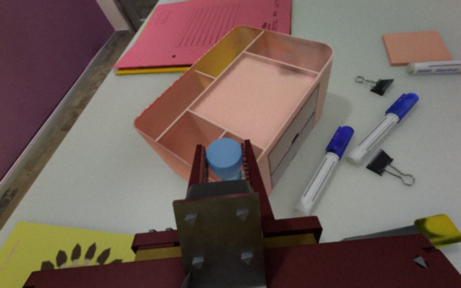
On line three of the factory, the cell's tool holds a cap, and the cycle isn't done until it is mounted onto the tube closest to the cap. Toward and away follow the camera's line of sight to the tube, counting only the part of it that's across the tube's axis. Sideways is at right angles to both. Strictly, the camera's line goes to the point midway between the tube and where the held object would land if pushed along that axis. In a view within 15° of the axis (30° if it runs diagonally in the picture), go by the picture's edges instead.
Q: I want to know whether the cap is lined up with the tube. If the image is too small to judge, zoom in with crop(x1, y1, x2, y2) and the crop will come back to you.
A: crop(190, 110, 290, 210)
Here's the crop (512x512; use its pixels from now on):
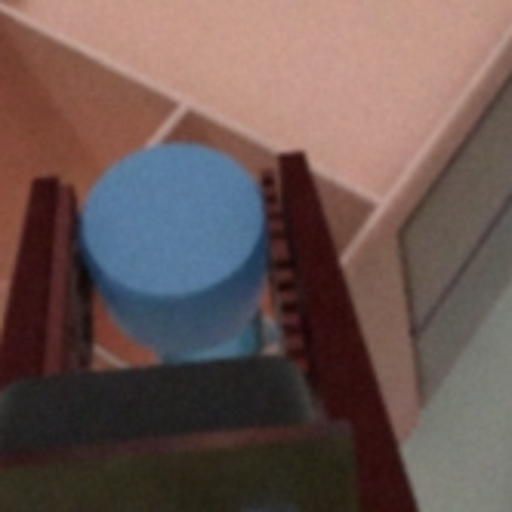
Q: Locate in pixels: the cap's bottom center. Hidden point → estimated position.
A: (184, 285)
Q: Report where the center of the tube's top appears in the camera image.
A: (209, 334)
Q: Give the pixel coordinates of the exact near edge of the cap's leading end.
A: (213, 352)
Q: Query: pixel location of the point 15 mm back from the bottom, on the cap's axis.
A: (176, 237)
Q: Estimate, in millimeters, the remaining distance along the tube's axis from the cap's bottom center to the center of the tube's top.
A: 24.7 mm
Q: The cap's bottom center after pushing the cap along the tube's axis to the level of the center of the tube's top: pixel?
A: (212, 348)
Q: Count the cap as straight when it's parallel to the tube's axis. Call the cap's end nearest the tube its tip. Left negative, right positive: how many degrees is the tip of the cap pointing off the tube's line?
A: -6.9°
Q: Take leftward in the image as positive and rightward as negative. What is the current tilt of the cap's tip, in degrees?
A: 6.9°
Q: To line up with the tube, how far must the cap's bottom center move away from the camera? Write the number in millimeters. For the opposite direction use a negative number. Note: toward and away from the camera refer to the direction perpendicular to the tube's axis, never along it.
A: +2.8
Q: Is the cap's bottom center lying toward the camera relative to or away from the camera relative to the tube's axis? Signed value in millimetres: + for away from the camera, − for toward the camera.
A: -2.8
